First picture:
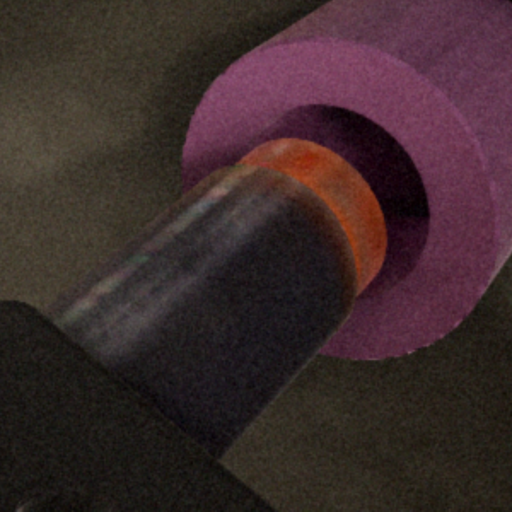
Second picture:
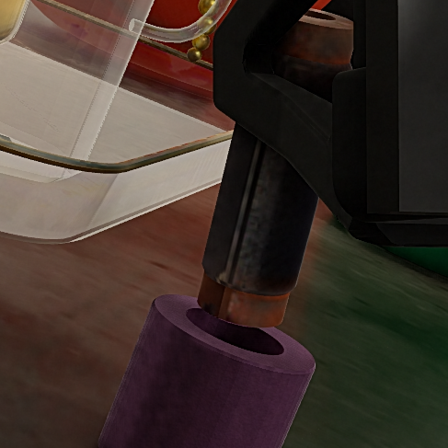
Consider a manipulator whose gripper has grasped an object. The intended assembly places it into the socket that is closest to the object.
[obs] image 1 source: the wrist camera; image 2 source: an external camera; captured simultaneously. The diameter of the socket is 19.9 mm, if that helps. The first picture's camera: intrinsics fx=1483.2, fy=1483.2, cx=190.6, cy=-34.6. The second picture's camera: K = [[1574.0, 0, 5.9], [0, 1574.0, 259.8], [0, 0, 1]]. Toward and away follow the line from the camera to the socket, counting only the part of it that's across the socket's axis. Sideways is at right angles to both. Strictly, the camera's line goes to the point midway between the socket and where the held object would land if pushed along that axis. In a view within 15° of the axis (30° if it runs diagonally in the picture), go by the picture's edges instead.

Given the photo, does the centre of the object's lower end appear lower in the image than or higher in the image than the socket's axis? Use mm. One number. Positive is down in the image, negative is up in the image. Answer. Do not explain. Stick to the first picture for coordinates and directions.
-0.4
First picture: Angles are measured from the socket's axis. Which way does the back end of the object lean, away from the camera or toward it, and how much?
Away from the camera, 9 degrees.
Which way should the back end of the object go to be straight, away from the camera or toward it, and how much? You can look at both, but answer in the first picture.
Toward the camera, 9 degrees.
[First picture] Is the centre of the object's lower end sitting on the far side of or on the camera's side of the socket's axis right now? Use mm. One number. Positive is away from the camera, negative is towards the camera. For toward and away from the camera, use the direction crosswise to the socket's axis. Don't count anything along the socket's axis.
0.4
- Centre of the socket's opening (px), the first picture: (330, 203)
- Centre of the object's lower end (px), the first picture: (310, 215)
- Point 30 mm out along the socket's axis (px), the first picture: (189, 336)
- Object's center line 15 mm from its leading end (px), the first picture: (227, 293)
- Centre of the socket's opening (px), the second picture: (234, 331)
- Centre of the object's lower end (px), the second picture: (239, 312)
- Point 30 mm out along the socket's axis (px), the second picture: (294, 185)
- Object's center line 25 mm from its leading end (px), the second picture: (270, 187)
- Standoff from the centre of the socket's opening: 3.7 mm
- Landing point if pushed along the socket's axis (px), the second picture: (232, 329)
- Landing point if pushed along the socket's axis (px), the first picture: (324, 202)
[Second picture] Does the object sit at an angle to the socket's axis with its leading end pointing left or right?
Right
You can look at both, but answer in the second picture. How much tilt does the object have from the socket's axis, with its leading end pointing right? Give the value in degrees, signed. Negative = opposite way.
8
